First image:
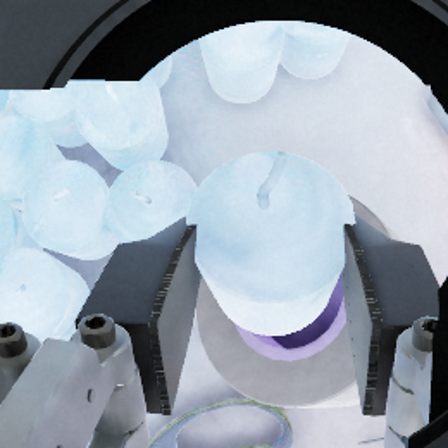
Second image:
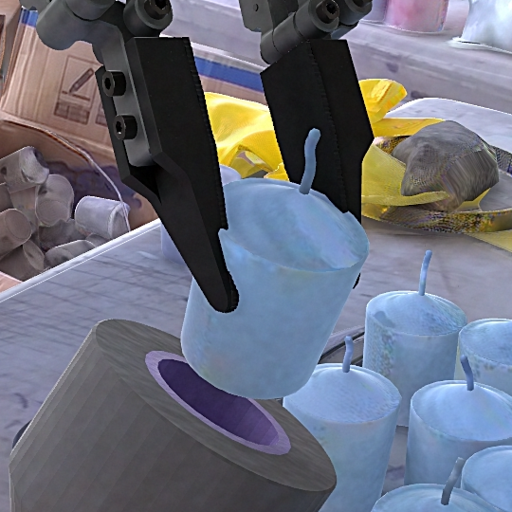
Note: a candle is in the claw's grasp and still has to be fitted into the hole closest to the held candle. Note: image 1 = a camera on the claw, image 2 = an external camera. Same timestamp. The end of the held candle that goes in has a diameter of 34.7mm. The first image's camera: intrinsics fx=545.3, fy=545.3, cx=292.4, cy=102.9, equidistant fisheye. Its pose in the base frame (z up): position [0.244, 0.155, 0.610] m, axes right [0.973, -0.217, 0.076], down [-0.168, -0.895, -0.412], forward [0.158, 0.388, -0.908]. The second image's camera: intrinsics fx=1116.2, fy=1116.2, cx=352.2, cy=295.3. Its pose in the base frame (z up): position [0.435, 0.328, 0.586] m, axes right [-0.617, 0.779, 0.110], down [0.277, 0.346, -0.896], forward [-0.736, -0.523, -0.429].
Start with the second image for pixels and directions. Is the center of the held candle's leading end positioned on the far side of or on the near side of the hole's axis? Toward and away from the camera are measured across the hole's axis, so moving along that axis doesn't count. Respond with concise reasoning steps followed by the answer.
The second image: leading end at [245, 356], hole at [219, 401]
The first image: leading end at [273, 282], hole at [289, 292]
Let g be the gap along the axis, d the offset away from the second image's camera, and s the offset to the right in the second image
s ≈ -0.8 mm
In the second image it looks 12.6 mm out along the axis: 0.96 g + 0.27 d = 12.6
In the first image it looks -1.1 mm across the axis (down is positive): 0.92 d - 0.4 s = -1.1
Solving: g = 13.6 mm, d = -1.5 mm
So: Near side
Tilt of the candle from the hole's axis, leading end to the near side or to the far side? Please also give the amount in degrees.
26° to the far side
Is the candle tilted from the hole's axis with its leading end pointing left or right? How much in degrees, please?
12° right
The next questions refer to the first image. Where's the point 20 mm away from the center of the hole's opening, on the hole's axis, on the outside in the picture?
[256, 279]
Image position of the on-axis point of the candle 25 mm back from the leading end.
[271, 248]
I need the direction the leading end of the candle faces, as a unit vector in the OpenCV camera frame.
[-0.02, 0.62, 0.78]
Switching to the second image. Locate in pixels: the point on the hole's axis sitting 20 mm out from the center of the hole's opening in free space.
[263, 336]
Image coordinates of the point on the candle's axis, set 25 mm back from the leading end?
[272, 276]
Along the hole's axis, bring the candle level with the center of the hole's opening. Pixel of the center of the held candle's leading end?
[215, 401]
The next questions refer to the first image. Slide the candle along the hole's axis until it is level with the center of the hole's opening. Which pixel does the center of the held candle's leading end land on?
[294, 291]
